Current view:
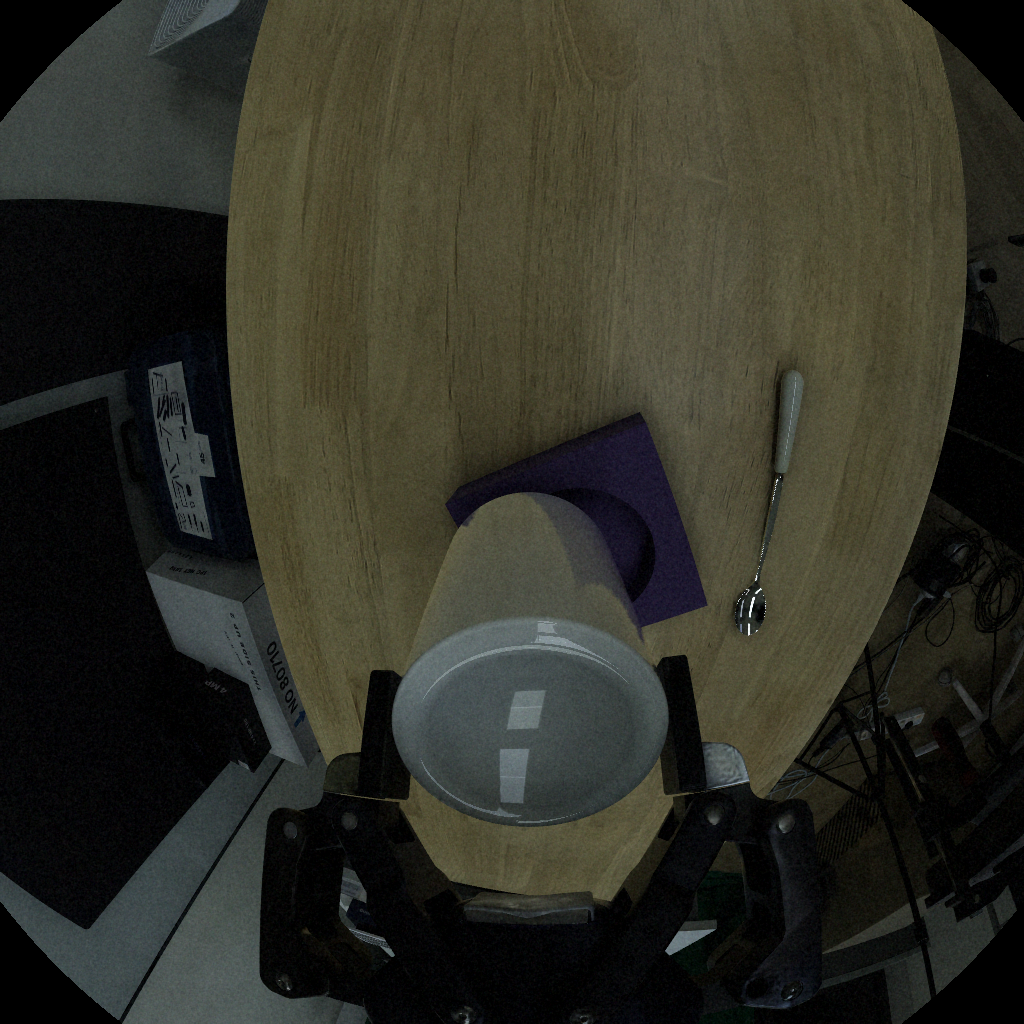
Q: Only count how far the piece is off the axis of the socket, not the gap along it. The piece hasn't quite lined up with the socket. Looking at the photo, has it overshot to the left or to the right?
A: It has overshot to the left.
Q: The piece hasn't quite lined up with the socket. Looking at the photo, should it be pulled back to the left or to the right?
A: It should be pulled back to the right.
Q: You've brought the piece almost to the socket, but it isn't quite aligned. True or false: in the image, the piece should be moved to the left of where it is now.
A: False
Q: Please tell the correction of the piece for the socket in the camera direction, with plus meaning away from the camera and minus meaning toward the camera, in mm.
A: +4 mm
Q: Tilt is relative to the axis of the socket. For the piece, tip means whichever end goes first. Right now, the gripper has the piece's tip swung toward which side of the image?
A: Left
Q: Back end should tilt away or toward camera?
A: away
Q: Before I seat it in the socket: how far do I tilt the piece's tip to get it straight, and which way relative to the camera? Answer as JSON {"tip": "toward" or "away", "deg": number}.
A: {"tip": "toward", "deg": 13.5}
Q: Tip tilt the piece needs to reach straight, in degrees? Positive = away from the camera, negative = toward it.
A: -13.5°
